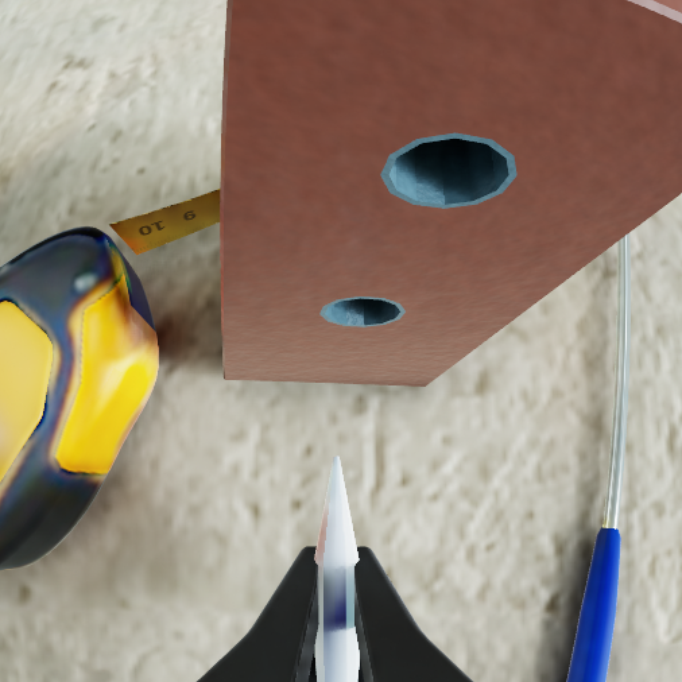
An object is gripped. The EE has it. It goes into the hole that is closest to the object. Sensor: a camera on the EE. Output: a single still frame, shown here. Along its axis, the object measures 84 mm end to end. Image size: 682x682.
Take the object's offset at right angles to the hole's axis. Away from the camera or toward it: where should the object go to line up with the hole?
Toward it
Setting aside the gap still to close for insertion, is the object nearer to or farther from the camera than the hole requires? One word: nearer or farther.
farther
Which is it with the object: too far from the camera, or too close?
Too far from the camera, 7.2 mm.
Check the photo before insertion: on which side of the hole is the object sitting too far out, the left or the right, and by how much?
The left, 4.7 mm
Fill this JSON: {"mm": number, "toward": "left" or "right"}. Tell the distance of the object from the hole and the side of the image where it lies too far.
{"mm": 4.7, "toward": "left"}
